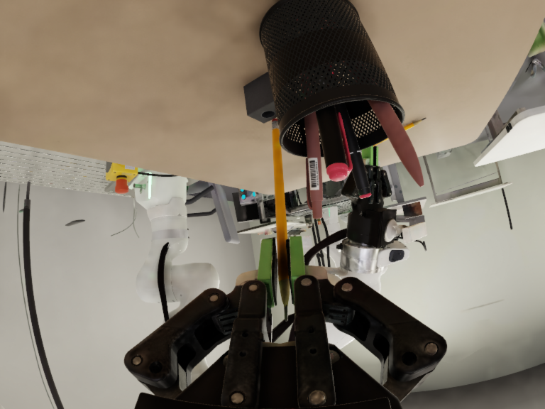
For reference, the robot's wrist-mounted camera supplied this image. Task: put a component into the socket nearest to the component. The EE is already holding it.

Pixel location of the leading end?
(275, 120)
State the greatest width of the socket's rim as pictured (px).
13
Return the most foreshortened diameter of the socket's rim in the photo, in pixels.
7
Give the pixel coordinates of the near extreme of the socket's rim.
(267, 111)
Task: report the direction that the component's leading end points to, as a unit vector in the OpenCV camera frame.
[-0.03, -0.83, 0.56]
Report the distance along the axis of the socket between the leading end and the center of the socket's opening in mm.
3.1 mm
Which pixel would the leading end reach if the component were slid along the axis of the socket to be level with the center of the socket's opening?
(274, 117)
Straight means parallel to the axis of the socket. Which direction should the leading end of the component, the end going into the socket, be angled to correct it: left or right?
left
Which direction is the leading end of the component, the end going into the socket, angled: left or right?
right
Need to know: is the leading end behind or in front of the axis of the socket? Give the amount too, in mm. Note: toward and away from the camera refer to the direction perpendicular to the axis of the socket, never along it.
9.2 mm behind
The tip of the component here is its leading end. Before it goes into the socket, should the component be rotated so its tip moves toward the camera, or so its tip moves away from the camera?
It should be rotated so its tip moves toward the camera.
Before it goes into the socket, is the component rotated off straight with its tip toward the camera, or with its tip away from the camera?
It's rotated with its tip away from the camera.
